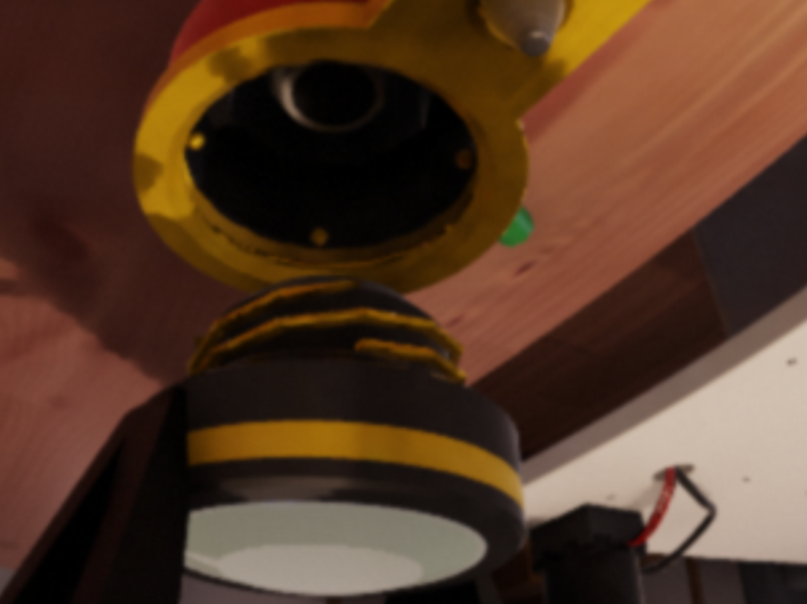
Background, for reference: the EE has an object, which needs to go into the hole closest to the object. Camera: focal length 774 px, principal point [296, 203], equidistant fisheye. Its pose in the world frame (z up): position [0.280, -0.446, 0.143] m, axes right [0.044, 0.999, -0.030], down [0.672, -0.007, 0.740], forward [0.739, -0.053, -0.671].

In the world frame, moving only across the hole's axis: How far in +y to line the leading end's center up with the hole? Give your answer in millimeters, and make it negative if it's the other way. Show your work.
Move right ≈ 0.2 mm, along [0.01, 1.00, 0.00]
Move away from the camera ≈ -21.1 mm, along [1.00, -0.01, 0.00]
y: 0.2 × 1.0 + -21.1 × -0.01 = 0.4 mm
Answer: +0.4
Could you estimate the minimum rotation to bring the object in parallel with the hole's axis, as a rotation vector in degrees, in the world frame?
[-1, 0, 0]
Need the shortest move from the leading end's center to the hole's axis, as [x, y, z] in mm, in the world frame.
[-21.1, 0.5, 0.0]
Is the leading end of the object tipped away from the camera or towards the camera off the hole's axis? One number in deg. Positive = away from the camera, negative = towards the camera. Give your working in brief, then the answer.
If it were straight, the object would be seen about 57° from end-on
It's seen about 57° from end-on
Its rear end leans 57 - 57 = 0°
Answer: 0
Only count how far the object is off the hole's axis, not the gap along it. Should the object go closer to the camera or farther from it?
Closer
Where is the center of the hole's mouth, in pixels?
[330, 191]
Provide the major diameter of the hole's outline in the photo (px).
324 px
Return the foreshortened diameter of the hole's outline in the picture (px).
222 px
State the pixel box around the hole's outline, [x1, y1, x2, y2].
[168, 64, 492, 286]
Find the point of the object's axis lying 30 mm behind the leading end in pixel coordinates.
[321, 519]
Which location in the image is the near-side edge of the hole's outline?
[330, 61]
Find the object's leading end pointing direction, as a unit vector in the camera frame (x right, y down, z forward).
[0.05, -0.74, 0.67]
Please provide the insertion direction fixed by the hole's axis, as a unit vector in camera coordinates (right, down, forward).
[0.03, -0.74, 0.67]
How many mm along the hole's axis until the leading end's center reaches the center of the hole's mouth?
8.1 mm
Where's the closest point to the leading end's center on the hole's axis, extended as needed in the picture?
[330, 237]
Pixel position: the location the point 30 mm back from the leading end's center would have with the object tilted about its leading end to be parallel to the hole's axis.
[326, 519]
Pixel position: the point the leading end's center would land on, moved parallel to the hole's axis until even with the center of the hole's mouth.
[328, 284]
